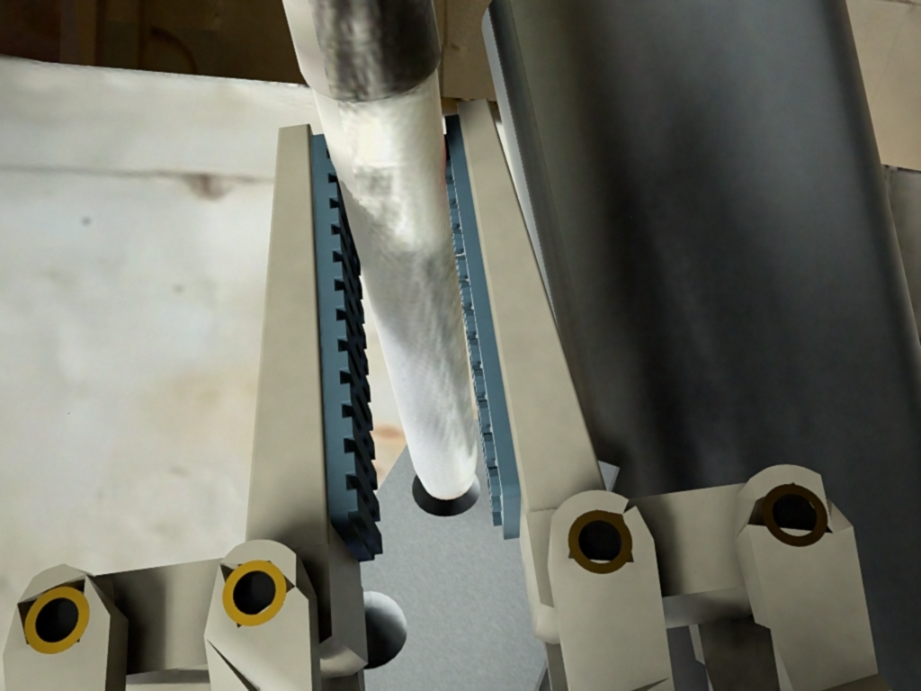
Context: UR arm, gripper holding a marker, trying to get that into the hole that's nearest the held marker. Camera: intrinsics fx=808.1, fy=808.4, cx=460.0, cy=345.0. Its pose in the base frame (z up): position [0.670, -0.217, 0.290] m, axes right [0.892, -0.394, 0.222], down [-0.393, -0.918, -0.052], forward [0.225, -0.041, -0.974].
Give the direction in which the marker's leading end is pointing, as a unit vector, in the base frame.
[0.02, -0.59, -0.81]
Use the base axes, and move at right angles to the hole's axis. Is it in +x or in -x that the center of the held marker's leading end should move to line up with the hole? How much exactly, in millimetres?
+x, 3.4 mm
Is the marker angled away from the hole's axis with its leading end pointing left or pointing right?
right
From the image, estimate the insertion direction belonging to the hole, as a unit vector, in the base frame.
[-0.13, -0.68, -0.72]
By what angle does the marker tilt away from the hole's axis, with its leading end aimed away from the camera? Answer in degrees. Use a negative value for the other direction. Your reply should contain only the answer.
11
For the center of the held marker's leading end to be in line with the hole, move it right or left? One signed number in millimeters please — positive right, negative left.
-0.7
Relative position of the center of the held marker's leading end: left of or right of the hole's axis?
right
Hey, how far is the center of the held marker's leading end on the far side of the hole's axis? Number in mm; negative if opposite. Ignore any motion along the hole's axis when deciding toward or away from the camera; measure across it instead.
-9.6
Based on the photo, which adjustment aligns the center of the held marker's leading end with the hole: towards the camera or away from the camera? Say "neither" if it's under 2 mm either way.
away
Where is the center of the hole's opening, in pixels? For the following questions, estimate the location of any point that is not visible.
(445, 486)
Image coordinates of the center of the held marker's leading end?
(447, 475)
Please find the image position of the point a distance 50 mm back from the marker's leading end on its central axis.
(424, 357)
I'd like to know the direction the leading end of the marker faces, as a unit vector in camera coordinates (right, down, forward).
[0.07, 0.57, 0.82]
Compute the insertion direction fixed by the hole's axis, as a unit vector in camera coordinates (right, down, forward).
[-0.01, 0.72, 0.70]
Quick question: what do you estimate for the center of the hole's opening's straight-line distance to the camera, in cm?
21.3 cm
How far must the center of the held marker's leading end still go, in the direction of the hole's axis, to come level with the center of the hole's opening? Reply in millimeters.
17.6 mm
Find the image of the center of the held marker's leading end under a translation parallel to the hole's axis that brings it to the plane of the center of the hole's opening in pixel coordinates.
(447, 517)
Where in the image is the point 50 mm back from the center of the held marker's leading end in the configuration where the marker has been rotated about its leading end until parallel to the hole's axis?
(447, 319)
